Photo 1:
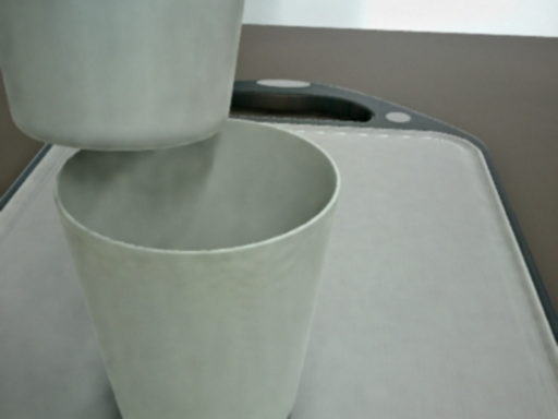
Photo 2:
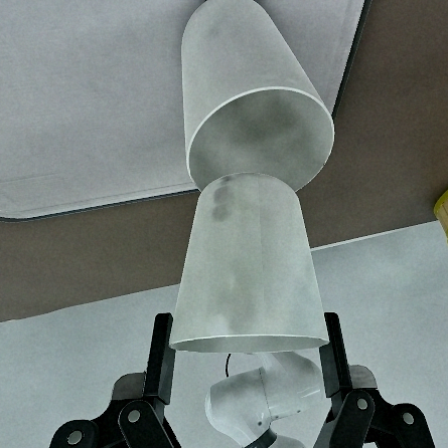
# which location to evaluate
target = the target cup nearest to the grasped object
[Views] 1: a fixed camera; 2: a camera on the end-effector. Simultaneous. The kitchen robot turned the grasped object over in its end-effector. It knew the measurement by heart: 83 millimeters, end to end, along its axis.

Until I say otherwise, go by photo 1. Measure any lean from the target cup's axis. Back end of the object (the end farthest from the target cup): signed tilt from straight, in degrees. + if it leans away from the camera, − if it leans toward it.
12°

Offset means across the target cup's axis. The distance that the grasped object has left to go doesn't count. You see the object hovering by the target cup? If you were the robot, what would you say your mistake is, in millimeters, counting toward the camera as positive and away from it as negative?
-14 mm

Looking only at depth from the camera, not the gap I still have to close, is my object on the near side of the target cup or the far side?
It's on the far side.

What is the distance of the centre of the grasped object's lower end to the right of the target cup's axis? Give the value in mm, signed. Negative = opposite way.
-19

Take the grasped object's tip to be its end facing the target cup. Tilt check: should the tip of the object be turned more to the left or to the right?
right

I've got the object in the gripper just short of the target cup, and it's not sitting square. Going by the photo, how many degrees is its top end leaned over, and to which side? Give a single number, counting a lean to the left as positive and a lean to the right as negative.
-4°

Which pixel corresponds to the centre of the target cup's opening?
x=199, y=175

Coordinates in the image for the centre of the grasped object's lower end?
x=124, y=130

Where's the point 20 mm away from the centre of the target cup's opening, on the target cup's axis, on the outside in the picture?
x=196, y=106

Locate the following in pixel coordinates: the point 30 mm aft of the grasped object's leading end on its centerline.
x=120, y=18

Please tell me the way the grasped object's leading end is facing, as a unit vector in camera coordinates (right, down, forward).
[-0.04, 0.95, 0.31]

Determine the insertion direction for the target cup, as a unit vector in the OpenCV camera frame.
[-0.01, 0.86, 0.52]

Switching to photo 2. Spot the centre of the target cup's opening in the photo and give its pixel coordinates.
x=262, y=160

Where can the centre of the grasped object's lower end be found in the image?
x=249, y=202

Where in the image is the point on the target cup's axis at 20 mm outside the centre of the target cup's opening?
x=272, y=192

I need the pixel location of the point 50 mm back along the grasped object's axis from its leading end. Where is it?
x=250, y=283

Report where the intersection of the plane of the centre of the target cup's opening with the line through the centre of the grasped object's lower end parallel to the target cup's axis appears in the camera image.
x=246, y=191

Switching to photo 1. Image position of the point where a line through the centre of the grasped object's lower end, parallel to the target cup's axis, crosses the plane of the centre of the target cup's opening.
x=126, y=156
